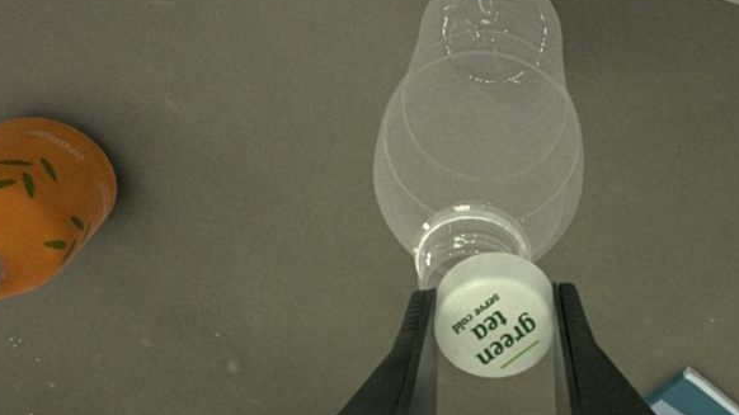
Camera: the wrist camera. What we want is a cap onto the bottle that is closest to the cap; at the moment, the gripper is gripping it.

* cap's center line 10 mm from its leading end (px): x=495, y=325
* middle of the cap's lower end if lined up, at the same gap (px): x=469, y=294
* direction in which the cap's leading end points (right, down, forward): [-0.07, -0.43, 0.90]
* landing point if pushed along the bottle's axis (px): x=495, y=300
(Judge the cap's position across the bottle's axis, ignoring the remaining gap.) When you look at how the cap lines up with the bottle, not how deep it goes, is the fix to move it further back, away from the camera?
No
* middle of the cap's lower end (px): x=495, y=303
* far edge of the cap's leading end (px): x=492, y=351
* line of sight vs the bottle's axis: 37 deg
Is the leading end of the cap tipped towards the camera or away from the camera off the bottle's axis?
away
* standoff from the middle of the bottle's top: 1.3 mm
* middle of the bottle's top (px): x=469, y=291
